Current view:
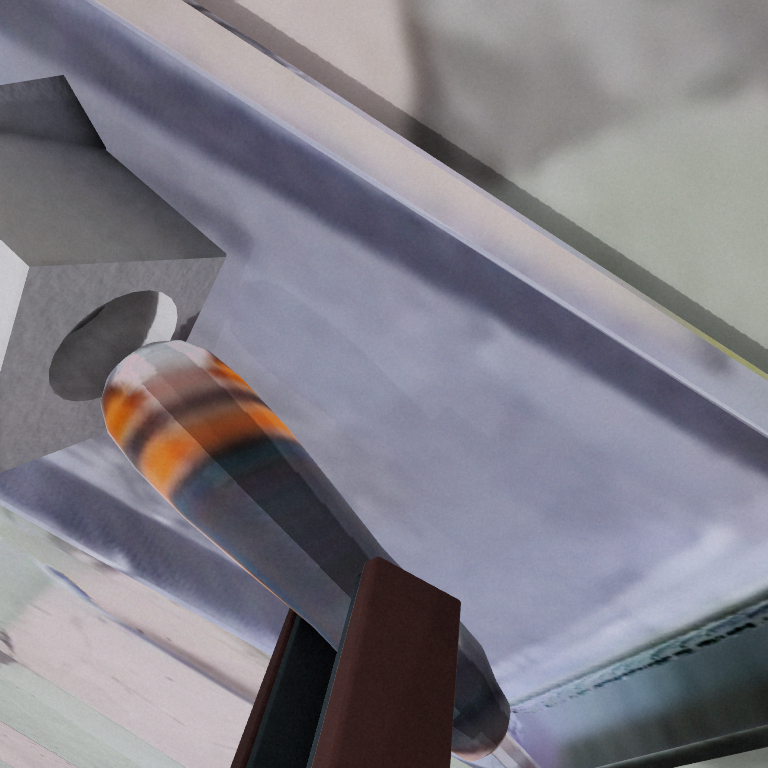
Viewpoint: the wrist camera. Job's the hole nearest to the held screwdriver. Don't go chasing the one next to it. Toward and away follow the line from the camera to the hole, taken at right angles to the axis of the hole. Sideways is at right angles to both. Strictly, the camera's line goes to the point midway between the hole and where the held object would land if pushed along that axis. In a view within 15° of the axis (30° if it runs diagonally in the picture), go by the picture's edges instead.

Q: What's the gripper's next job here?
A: Swing the held screwdriver's back end 3° toward the top of the picture and 11° toward the viewer, pivoting on its leading end. Then guide it straight in.

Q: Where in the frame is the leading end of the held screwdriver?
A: (132,361)

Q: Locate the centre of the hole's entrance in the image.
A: (118,347)

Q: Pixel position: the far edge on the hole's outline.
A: (144,371)

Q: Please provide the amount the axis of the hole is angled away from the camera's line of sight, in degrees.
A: 59

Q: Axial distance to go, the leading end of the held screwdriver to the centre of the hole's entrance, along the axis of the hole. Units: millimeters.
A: 4 mm

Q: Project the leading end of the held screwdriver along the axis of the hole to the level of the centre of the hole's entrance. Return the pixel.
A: (118,348)
